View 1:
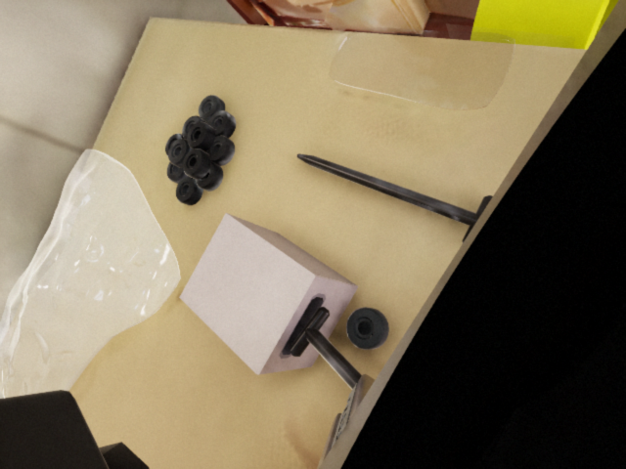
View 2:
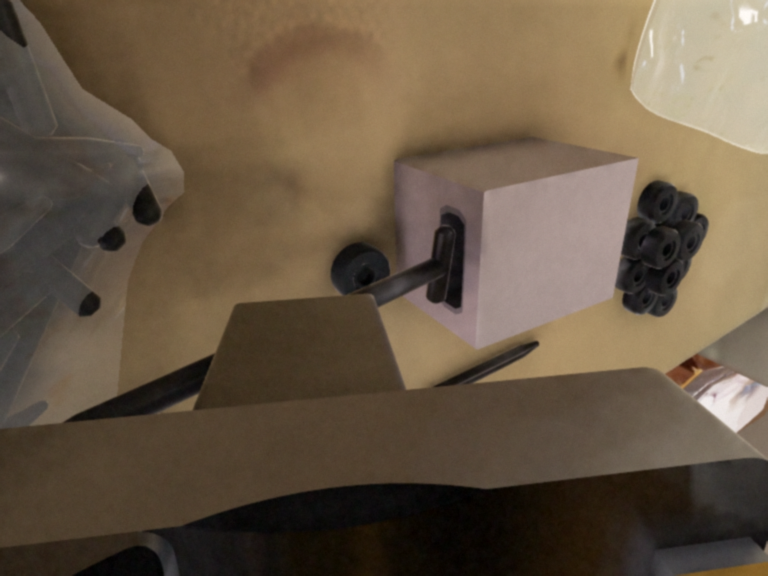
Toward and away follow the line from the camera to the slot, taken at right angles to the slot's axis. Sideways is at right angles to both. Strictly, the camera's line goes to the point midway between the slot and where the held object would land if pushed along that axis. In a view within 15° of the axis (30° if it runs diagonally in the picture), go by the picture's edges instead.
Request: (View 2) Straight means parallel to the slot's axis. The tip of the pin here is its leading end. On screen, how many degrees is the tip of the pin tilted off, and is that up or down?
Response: 6.1°, up

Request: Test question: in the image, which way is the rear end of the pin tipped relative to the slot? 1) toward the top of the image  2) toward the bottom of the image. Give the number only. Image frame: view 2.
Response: 2

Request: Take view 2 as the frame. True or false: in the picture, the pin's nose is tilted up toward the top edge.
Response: True

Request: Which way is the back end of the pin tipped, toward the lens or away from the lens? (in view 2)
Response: Toward the lens

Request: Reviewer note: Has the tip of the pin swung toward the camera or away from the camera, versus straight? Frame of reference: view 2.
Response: The tip has swung 14.5° away from the camera.

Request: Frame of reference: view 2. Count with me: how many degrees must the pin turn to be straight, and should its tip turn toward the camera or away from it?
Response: 14.5 degrees, toward the camera.

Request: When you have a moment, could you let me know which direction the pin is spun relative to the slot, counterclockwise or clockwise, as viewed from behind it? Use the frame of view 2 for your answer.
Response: Clockwise

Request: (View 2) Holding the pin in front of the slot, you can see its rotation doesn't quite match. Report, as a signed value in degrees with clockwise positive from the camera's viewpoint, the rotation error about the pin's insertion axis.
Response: +6.6 degrees

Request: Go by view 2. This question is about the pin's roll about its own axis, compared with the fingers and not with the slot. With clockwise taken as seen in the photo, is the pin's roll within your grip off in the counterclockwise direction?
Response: No
